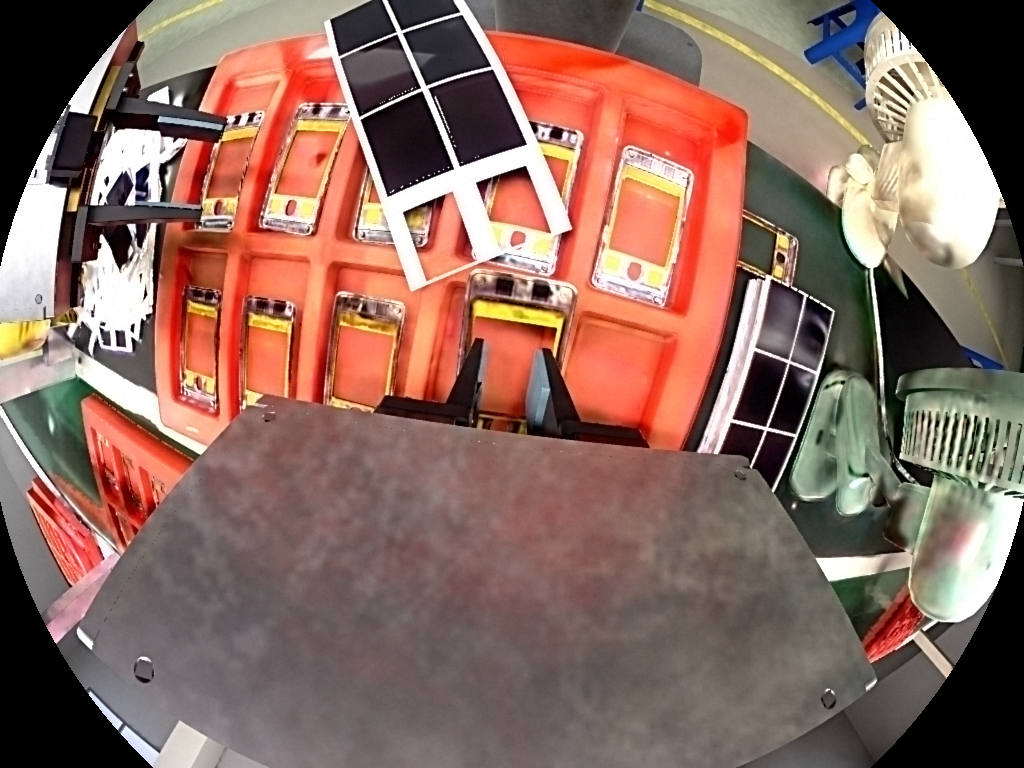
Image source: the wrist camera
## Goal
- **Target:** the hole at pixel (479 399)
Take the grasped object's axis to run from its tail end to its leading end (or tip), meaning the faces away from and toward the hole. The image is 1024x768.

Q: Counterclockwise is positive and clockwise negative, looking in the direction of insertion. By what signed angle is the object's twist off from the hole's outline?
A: +3°

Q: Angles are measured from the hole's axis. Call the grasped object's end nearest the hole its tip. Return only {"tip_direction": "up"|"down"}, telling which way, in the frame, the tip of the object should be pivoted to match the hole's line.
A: {"tip_direction": "down"}

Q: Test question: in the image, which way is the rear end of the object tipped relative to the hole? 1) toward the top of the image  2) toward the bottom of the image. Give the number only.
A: 2

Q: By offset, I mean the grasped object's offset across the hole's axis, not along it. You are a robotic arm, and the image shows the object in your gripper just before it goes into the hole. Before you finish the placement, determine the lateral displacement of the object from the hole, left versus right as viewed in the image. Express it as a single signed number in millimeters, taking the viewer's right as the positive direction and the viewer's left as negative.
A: +17.0 mm

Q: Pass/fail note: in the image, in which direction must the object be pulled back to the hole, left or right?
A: Left

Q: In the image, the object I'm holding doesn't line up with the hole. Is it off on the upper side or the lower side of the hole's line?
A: upper

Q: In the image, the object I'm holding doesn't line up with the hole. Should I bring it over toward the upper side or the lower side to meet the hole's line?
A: lower

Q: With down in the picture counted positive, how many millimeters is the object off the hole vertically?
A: -21.8 mm
